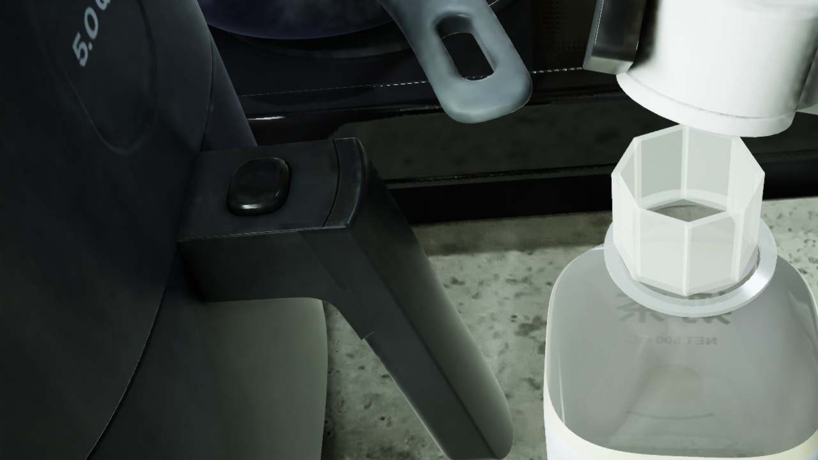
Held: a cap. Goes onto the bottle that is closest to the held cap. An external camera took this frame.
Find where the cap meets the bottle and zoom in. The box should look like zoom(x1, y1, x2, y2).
zoom(478, 0, 818, 340)
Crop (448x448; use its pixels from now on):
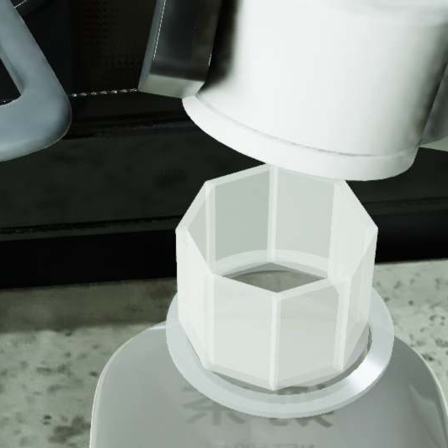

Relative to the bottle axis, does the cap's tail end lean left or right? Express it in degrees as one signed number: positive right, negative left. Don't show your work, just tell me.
14

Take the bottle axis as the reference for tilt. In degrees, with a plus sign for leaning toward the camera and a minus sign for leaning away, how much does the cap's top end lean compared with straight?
-18°

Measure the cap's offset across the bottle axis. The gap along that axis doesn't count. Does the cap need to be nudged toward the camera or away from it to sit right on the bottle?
Toward it

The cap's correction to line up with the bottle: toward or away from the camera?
Toward

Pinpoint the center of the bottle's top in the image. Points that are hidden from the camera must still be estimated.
[274, 227]

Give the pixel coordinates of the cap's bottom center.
[296, 128]

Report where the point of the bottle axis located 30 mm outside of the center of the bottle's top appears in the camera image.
[278, 51]

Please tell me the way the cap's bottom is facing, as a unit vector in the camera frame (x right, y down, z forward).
[-0.14, 0.84, 0.53]

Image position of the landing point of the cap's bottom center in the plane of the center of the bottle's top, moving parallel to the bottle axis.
[294, 181]

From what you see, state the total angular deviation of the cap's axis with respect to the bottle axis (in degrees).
23°
